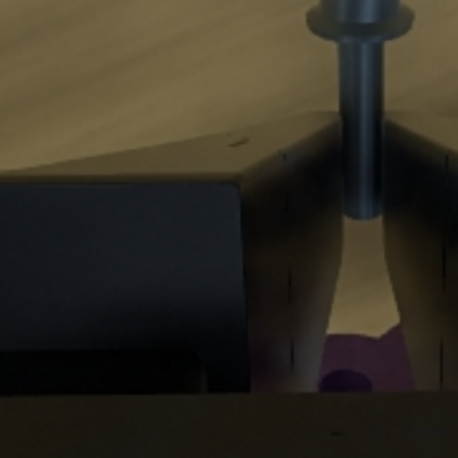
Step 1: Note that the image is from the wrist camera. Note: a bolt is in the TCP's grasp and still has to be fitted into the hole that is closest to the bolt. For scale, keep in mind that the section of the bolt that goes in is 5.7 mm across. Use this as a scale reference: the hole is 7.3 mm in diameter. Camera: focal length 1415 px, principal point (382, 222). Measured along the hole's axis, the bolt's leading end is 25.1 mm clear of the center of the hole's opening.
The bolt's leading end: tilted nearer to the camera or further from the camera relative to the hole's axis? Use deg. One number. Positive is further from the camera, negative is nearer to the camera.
-6
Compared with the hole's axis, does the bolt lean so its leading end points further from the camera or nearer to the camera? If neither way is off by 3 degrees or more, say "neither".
Nearer
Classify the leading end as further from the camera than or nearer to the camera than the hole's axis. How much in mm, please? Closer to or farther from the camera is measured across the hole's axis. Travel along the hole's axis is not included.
7 mm further
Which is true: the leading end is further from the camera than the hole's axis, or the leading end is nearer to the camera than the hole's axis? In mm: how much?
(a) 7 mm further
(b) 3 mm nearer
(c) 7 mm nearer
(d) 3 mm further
a
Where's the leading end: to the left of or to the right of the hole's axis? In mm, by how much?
2 mm right
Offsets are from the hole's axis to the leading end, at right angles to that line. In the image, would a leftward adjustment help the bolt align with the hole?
Yes
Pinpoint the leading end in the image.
(362, 210)
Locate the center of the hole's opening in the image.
(345, 387)
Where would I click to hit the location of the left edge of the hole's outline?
(318, 387)
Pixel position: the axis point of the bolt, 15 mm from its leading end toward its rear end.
(361, 105)
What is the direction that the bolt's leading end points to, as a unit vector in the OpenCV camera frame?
[0.01, 0.86, 0.51]
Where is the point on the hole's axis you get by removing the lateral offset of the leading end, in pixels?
(349, 242)
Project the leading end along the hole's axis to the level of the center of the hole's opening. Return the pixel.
(358, 353)
